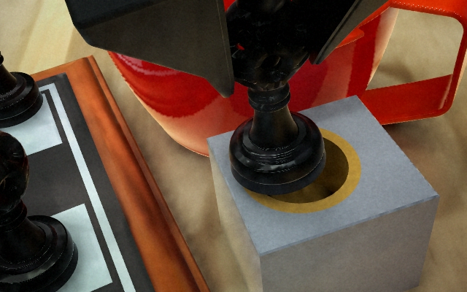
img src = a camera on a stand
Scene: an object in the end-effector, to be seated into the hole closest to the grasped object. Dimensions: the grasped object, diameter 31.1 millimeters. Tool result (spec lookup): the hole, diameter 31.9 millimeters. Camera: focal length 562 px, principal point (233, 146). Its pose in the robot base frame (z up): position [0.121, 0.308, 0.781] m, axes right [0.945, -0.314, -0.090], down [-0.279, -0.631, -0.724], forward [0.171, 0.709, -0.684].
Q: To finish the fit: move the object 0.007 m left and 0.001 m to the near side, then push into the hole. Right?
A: Not yet. That move goes the wrong way. Tilt the object's back end 4.0 deg right, pivoting on its leading end. Move the object 0.007 m right and 0.001 m to the near side. Then push it straight in.
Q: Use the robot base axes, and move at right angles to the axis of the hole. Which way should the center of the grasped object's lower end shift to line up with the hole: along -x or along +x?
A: +x
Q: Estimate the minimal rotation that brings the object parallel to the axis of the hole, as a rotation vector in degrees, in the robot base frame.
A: [1, 4, 0]
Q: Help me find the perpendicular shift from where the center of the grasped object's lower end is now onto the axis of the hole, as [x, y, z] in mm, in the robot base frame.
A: [5.9, -3.3, 0.0]
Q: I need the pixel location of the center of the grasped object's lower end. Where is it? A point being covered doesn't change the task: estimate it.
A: (277, 159)
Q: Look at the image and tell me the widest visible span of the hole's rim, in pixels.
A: 99 px
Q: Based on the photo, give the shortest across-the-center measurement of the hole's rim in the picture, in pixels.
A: 70 px
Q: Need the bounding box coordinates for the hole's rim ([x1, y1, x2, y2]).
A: [249, 133, 348, 203]
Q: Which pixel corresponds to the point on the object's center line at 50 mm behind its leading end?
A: (258, 27)
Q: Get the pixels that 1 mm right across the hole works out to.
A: 3.1
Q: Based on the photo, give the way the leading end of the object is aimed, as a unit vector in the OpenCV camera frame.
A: [0.16, 0.72, 0.68]
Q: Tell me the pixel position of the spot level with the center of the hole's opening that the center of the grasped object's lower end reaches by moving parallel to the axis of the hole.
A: (278, 164)
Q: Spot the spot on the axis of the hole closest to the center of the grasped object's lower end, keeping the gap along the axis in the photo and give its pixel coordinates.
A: (298, 161)
